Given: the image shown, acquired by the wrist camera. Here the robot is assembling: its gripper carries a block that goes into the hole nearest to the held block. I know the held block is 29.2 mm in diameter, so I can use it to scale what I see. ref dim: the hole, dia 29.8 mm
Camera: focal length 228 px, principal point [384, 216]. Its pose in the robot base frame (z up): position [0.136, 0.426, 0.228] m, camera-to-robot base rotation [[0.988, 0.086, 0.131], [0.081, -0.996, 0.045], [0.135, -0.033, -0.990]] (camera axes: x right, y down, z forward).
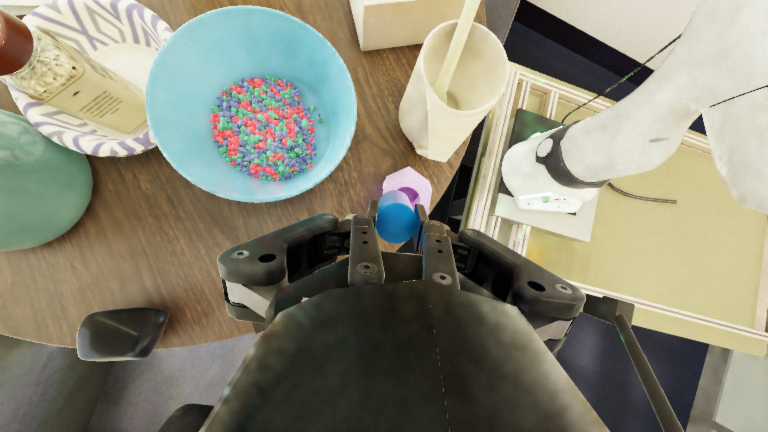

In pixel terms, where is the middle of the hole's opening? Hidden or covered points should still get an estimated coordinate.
[405, 201]

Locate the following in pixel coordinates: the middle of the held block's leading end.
[394, 205]

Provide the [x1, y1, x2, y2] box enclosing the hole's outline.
[391, 186, 420, 214]

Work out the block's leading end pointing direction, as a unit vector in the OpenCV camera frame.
[0.03, -0.26, 0.97]

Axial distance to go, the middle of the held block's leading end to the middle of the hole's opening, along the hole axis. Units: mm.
Hard to tell at this size: roughly 6 to 30 mm. A closer look would settle it.

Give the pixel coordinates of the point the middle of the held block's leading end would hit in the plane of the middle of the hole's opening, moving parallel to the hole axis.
[395, 198]

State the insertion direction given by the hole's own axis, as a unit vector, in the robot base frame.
[0.19, 0.42, -0.89]

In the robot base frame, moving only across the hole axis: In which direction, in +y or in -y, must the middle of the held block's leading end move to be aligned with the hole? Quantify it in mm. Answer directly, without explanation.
-y, 2.0 mm

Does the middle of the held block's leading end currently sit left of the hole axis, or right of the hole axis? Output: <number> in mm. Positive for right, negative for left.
-10.5

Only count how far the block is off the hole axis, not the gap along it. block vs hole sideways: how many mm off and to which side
10.5 mm, left

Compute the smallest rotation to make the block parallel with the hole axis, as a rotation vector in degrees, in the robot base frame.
[8, -4, 0]

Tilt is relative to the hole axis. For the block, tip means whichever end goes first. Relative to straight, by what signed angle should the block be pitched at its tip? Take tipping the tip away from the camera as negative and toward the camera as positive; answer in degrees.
+7.5°
